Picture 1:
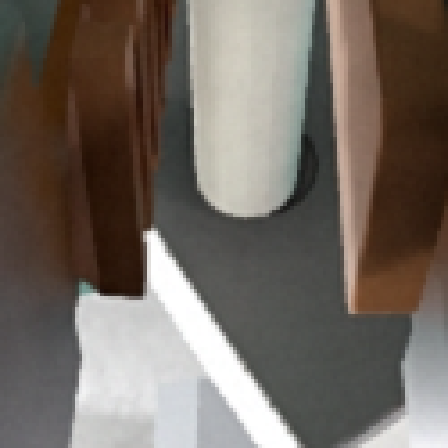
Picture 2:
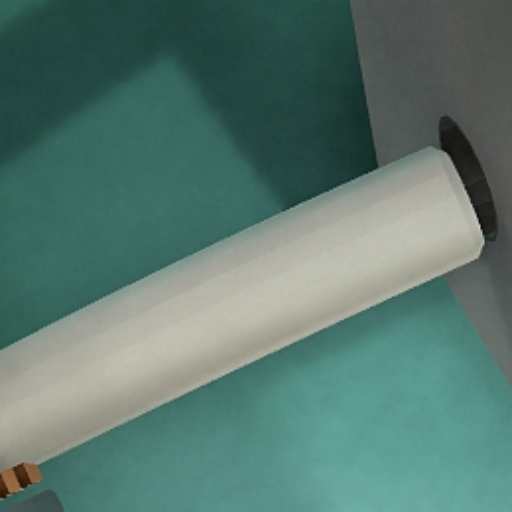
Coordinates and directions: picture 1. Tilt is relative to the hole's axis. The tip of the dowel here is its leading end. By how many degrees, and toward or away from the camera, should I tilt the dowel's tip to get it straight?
9 degrees, away from the camera.
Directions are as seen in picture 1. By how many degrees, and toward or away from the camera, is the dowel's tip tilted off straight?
9 degrees, toward the camera.
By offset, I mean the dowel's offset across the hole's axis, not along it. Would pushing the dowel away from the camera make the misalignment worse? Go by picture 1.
No
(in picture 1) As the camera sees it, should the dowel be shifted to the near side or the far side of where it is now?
the far side
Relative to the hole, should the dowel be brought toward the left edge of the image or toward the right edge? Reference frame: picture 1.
It should be brought toward the right edge.
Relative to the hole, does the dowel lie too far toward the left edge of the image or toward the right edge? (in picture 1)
It lies too far toward the left edge.
